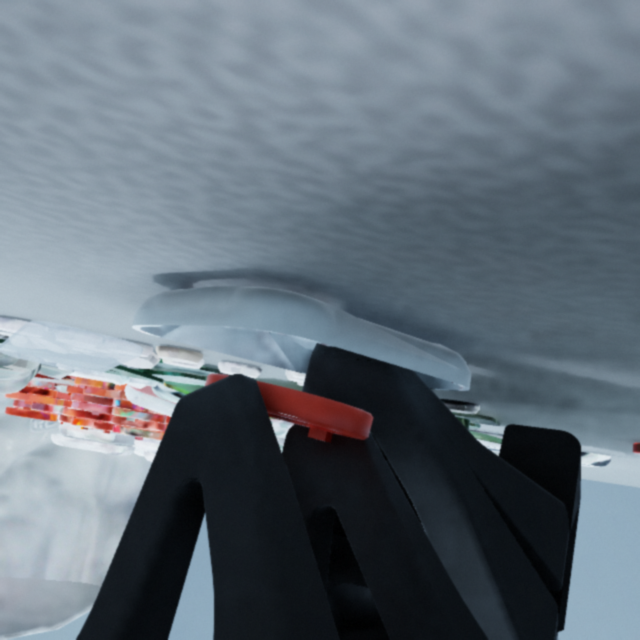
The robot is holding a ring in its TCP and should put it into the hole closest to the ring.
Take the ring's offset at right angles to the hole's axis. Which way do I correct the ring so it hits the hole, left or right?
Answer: right

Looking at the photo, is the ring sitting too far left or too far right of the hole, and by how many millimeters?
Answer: Too far left, 2.4 mm

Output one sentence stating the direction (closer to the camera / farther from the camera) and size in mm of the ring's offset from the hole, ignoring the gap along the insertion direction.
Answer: The ring is 3.9 mm closer to the camera.

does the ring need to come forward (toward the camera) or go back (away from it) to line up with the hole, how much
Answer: back, 3.9 mm

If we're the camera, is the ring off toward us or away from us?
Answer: toward us

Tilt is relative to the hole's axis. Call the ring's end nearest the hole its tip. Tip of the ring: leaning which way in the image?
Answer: Right
